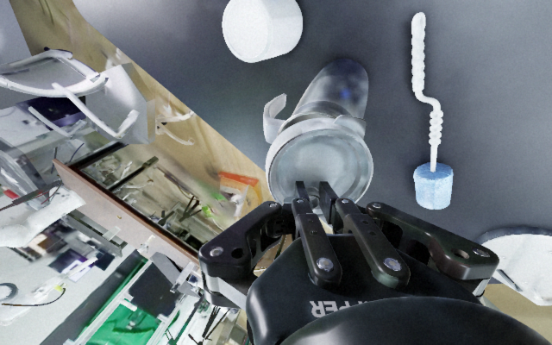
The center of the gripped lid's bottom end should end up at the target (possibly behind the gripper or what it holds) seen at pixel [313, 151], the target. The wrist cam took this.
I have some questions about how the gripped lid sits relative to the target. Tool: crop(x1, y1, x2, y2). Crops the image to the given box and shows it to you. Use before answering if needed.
crop(220, 60, 410, 250)
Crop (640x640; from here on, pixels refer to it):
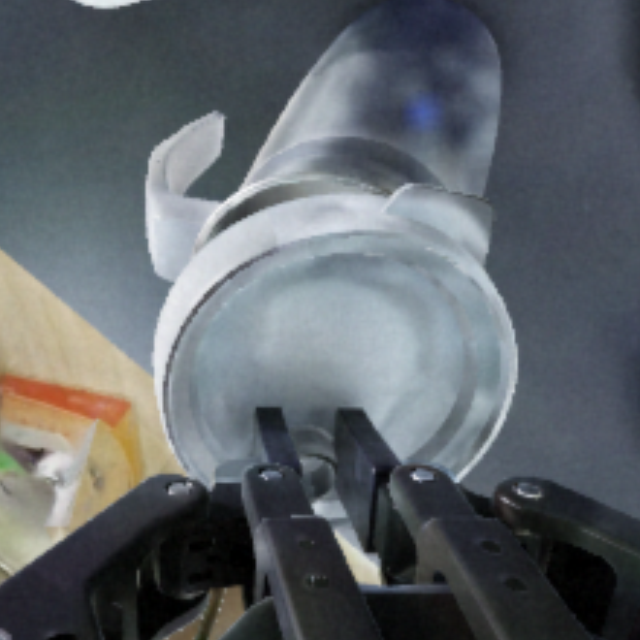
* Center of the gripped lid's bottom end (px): (322, 362)
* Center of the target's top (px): (315, 307)
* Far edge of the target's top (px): (279, 402)
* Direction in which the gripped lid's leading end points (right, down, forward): [0.01, -0.49, 0.87]
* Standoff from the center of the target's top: 20.6 mm
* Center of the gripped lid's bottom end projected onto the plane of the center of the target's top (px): (336, 321)
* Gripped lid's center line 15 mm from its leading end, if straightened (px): (309, 395)

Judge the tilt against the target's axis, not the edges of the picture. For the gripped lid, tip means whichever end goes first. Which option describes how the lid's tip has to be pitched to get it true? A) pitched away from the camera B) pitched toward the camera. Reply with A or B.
B

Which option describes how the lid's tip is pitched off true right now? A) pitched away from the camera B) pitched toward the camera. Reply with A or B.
A

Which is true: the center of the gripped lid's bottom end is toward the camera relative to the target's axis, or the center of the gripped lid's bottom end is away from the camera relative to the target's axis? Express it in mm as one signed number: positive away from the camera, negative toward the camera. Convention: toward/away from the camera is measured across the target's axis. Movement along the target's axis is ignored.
2.1

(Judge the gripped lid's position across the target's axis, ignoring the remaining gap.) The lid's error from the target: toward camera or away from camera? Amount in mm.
Away from camera, 2.1 mm.

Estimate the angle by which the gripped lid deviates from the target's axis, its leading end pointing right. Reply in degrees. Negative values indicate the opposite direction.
-18
